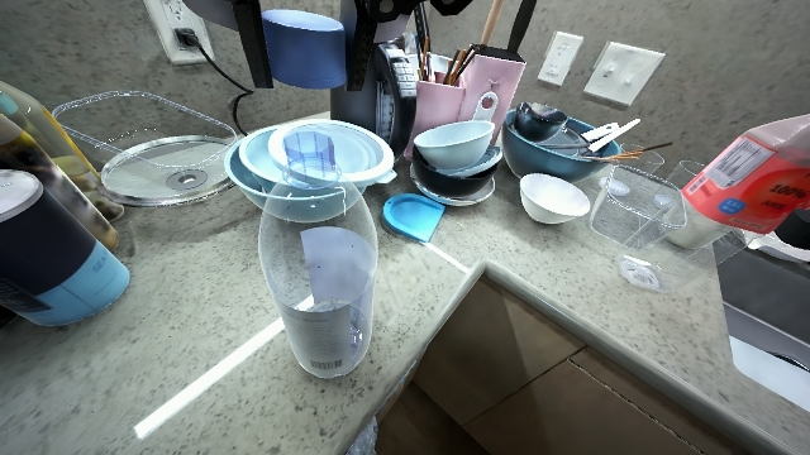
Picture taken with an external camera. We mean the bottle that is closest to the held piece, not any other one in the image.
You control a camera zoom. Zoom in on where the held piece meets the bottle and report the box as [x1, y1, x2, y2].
[200, 0, 420, 220]
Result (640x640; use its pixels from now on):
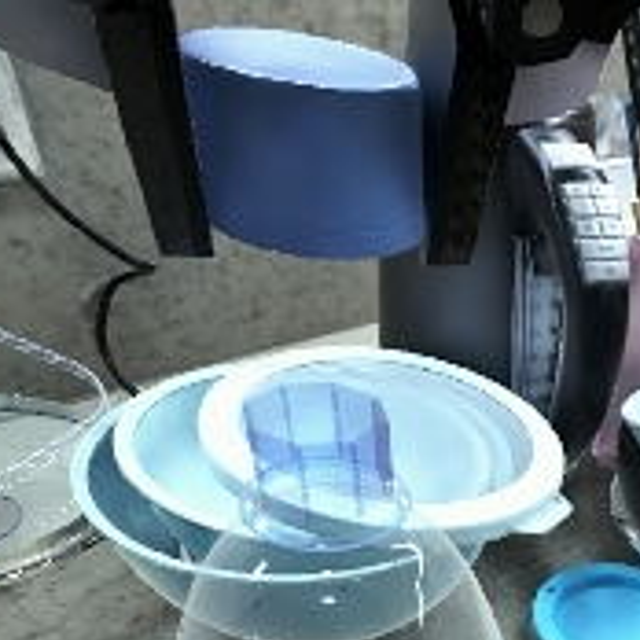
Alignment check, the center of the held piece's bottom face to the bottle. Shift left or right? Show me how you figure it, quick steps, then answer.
Bottom at x=317, y=218, bottle at x=316, y=413
Gap along the axis ≈ 31.2 mm
Pushed straight on, it lands at x=338, y=421
Its miss has a component of 21.5 px right
Scale that way ≈ 6.13 px/mm
Offset = 21.5 / 6.13 = 3.5 mm
So: left
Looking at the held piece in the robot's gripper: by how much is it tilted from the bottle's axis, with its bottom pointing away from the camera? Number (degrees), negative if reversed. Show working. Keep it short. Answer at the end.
If it were straight, the held piece would be seen about 74° from end-on
It's seen about 72° from end-on
Its upper end leans 74 - 72 = 2° closer to the camera, so its bottom points farther from the camera
So: 2
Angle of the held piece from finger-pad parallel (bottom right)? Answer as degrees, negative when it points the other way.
-1
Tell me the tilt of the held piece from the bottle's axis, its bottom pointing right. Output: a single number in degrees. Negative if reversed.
-1
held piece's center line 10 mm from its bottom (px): x=310, y=136
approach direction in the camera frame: [-0.14, 0.71, 0.69]
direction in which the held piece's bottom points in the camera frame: [-0.17, 0.68, 0.71]
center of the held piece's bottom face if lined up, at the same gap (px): x=290, y=210
